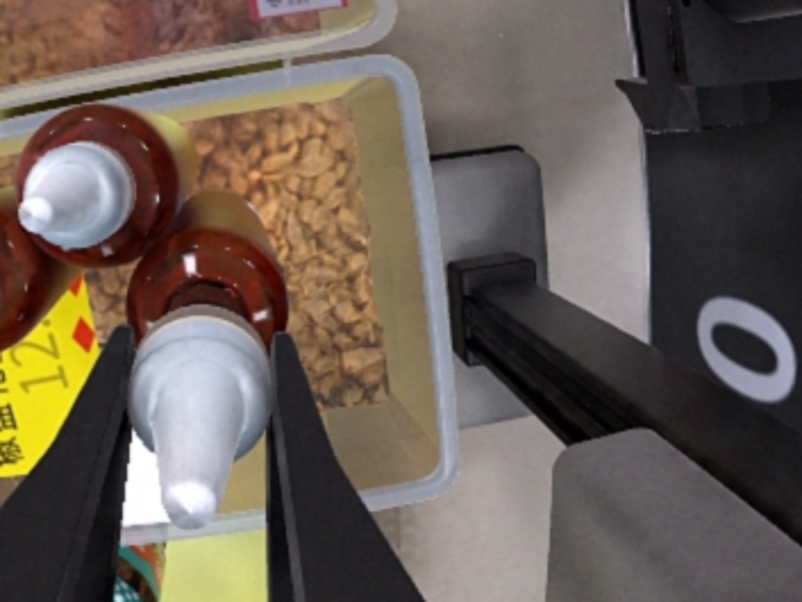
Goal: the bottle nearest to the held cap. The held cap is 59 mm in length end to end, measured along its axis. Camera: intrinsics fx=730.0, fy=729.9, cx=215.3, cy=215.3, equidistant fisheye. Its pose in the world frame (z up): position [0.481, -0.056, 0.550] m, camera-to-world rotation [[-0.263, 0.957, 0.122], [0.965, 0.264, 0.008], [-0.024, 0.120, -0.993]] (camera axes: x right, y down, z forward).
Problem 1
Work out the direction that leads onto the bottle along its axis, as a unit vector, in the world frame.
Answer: [0.00, 0.00, -1.00]

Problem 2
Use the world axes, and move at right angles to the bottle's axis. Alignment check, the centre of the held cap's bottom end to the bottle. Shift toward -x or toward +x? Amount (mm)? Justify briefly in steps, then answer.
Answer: Move to the right ≈ -0.7 mm, along [-0.13, 0.99, 0.00]
Move further from the camera ≈ 5.3 mm, along [0.99, 0.13, 0.00]
x: -0.7 × -0.13 + 5.3 × 0.99 = 5.3 mm
Final answer: 5.3 mm +x

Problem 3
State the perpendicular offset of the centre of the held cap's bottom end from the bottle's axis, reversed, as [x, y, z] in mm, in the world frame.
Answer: [5.4, 0.0, 0.0]

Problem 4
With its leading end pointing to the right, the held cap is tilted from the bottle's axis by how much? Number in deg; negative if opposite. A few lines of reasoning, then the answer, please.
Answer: Leading end at [202, 368]
50 mm back along its center line: [193, 483]
If it were straight, that would be at [187, 479]
The difference has a component of 6.9 px to the right
At about 6.99 px/mm, that's 6.9 / 6.99 = 1.0 mm
Its back end leans asin(1.0 / 50) = 1° that way, so its leading end points to the left
Final answer: -1

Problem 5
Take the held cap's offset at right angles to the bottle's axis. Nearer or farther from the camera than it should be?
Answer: nearer

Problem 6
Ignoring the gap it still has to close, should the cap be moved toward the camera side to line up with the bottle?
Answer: No

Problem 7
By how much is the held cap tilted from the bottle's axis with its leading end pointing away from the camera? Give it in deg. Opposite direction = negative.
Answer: -1

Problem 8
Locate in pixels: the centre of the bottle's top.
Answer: [202, 340]

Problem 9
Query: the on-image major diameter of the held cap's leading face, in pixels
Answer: 134

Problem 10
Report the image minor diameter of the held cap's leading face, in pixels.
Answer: 124

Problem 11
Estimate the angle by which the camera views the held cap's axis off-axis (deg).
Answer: 20

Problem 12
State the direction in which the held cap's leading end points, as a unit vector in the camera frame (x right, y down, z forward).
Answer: [0.01, -0.13, 0.99]

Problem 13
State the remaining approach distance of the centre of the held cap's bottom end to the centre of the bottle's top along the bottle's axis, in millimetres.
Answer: 38.2 mm

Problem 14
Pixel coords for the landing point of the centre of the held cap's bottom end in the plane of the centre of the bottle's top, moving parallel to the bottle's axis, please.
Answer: [208, 320]

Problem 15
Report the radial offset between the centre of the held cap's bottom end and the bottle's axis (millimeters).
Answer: 5.4
